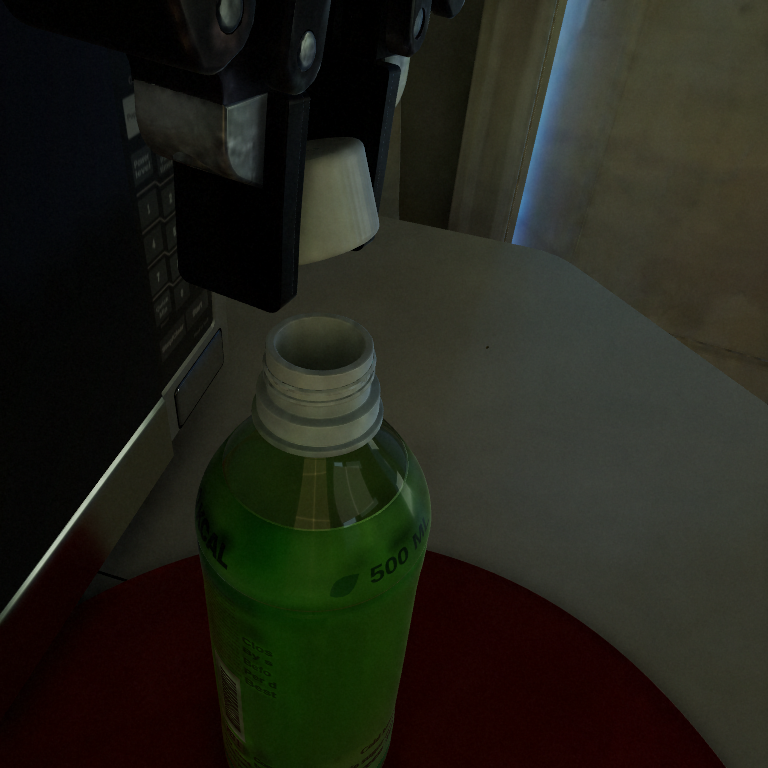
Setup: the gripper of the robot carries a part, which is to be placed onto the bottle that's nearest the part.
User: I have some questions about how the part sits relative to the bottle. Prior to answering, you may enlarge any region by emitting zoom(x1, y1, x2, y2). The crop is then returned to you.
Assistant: zoom(150, 120, 510, 480)
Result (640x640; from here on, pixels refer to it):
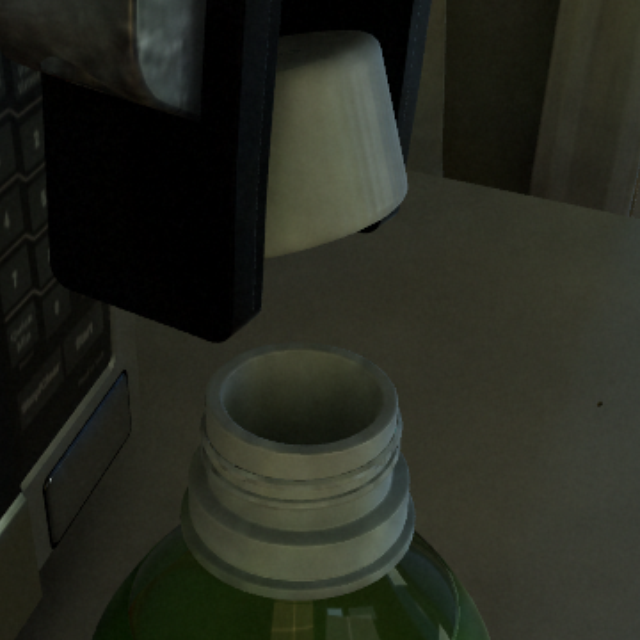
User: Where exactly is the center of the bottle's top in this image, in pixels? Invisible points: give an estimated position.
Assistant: (302, 394)
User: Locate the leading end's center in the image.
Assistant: (276, 221)
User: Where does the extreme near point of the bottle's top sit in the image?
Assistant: (302, 455)
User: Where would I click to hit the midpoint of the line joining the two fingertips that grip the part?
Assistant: (238, 252)
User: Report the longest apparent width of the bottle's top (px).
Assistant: 193
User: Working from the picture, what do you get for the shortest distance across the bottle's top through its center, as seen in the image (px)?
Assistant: 114
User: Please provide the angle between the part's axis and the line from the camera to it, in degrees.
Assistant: 76
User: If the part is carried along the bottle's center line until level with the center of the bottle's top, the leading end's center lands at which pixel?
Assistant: (274, 423)
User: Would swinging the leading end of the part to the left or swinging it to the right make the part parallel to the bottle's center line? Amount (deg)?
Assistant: 14° left
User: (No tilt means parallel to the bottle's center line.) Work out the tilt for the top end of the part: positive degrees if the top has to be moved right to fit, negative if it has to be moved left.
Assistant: +14°
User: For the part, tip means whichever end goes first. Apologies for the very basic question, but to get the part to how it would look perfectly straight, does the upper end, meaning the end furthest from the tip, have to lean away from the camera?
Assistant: No
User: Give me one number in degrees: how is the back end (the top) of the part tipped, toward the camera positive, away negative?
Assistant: -13°
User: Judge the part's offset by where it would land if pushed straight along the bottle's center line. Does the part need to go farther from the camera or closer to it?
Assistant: Farther from the camera, by 6.3 mm.
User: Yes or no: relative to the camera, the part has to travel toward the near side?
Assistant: No
